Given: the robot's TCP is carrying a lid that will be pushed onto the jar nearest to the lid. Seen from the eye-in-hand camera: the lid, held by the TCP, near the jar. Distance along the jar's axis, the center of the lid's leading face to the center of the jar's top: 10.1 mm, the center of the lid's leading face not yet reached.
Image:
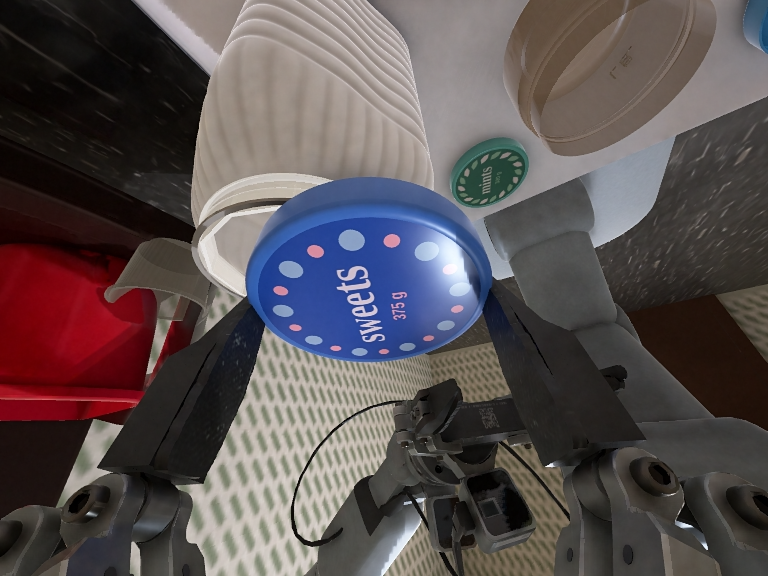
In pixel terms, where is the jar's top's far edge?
[314, 314]
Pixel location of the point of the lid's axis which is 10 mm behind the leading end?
[371, 304]
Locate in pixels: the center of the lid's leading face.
[371, 284]
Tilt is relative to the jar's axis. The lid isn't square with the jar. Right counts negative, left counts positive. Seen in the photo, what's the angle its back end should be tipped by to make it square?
-3°
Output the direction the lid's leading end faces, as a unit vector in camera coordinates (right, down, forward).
[-0.04, -0.74, 0.67]
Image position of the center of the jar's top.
[308, 275]
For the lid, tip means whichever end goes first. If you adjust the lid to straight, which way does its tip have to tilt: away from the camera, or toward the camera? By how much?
Toward the camera, 13 degrees
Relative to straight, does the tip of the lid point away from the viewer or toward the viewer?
away
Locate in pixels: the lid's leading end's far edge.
[361, 341]
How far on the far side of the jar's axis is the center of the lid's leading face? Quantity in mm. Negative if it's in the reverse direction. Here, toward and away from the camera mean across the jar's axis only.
-11.2
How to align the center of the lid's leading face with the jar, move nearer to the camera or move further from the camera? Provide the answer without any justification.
further
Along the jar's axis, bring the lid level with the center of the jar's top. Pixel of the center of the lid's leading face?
[370, 263]
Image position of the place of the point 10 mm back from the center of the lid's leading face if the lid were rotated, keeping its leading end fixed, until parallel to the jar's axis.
[372, 307]
